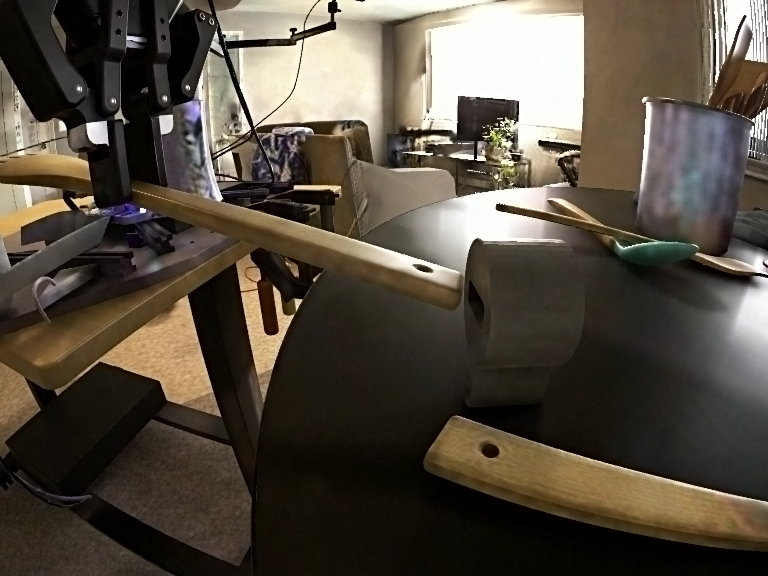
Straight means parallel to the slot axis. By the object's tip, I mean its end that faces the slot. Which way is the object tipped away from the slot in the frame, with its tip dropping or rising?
dropping
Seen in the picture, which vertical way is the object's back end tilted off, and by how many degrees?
Up, 17°
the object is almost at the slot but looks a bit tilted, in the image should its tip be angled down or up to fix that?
its tip should be angled up.
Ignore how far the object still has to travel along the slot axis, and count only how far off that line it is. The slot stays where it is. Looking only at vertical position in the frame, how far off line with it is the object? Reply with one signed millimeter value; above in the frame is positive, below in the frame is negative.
+4 mm
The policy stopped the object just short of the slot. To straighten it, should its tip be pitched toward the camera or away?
Its tip should be pitched away from the camera.
